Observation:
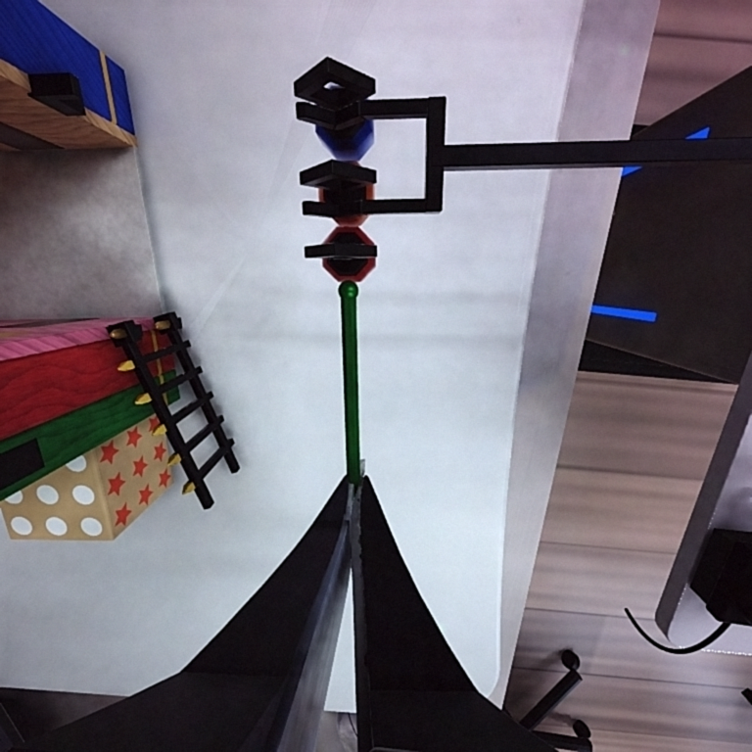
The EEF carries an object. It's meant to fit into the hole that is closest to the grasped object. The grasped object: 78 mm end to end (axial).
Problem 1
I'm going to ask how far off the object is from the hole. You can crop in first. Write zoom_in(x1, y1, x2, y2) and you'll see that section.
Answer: zoom_in(180, 130, 470, 420)
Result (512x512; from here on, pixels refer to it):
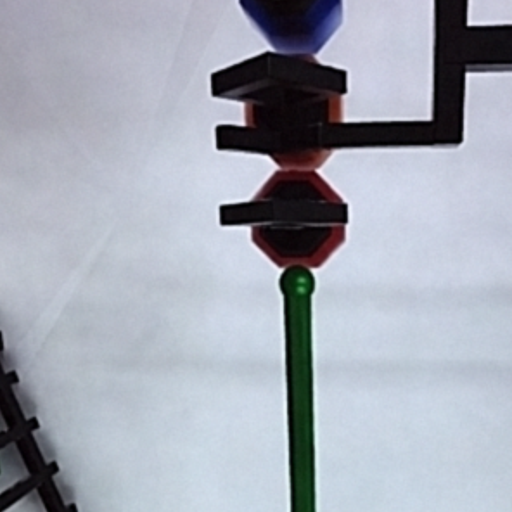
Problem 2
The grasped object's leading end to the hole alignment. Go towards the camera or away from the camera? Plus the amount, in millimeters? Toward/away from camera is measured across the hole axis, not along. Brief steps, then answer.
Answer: Leading end at (296, 264), hole at (279, 95)
Gap along the axis ≈ 22.8 mm
Pushed straight in, it lands at (290, 89)
Its miss has a component of 6.0 px towards the camera
Scale that way ≈ 1.79 px/mm
Offset = 6.0 / 1.79 = 3.4 mm
Answer: away, 3.4 mm
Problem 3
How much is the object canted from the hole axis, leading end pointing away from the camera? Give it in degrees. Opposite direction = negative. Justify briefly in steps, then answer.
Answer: If it were straight, the object would be seen about 91° from end-on
It's seen about 91° from end-on
Its rear end leans 91 - 91 = 0°
Answer: 0
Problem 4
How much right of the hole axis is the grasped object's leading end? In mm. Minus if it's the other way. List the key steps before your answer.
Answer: Leading end at (296, 264), hole at (279, 95)
Gap along the axis ≈ 22.8 mm
Pushed straight in, it lands at (290, 89)
Its miss has a component of 11.8 px right
Scale that way ≈ 7.31 px/mm
Offset = 11.8 / 7.31 = 1.6 mm
Answer: 1.6
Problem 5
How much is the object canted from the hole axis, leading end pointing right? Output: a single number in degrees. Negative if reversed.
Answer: 0
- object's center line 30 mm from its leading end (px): (302, 460)
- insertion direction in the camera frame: [-0.01, -0.96, -0.28]
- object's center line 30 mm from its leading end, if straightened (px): (303, 460)
